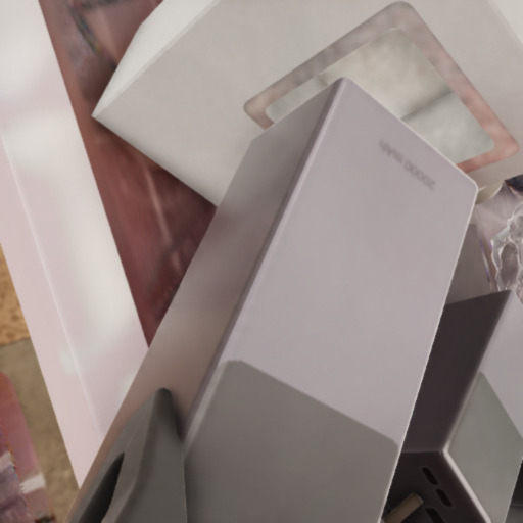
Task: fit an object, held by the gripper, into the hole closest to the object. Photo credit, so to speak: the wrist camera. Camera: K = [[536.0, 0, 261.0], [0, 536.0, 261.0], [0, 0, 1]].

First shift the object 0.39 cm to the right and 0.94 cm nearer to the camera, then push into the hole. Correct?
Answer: Not yet. That move goes the wrong way. Swing the object's back end 10° to the right and 8° nearer to the camera, pivoting on its leading end. Roll it 10° clockwise, as seen from its back end. Shift the object 0.39 cm to the right and 0.94 cm further from the camera. Then slide it straight in.

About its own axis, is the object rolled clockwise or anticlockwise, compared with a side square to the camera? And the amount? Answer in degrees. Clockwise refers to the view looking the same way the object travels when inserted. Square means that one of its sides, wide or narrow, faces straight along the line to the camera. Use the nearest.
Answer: 28° clockwise
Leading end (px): [358, 158]
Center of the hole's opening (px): [376, 128]
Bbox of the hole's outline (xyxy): [261, 22, 498, 200]
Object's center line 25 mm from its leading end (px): [330, 229]
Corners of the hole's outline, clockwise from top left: [261, 110], [397, 22], [498, 147], [362, 200]
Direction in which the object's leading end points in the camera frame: [0.38, -0.86, 0.34]
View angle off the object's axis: 56°
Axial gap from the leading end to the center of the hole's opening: 2.24 cm
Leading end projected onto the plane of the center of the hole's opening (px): [368, 105]
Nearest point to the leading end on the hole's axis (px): [367, 180]
